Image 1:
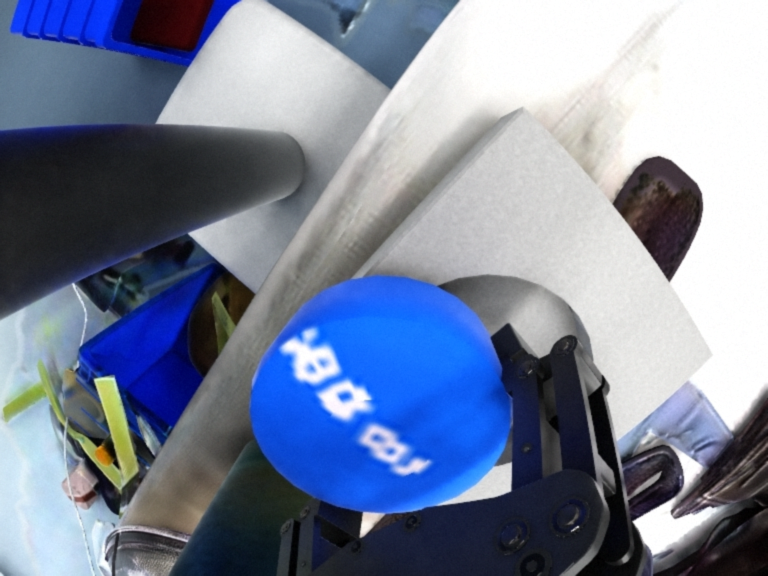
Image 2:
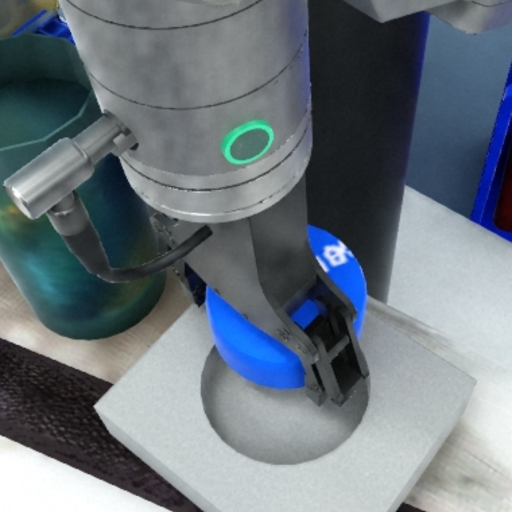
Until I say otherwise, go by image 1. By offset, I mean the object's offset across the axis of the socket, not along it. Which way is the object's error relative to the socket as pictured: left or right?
Left

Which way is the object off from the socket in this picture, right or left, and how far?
Left, 32.2 mm

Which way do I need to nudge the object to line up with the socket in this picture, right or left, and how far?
Right, 32.2 mm

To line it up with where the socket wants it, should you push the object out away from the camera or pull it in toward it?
Push out

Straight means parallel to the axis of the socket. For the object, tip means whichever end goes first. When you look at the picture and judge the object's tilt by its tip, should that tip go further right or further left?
The tip should go further right.

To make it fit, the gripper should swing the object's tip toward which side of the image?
Right

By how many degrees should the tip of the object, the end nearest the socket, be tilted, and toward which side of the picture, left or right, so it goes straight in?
4° to the right
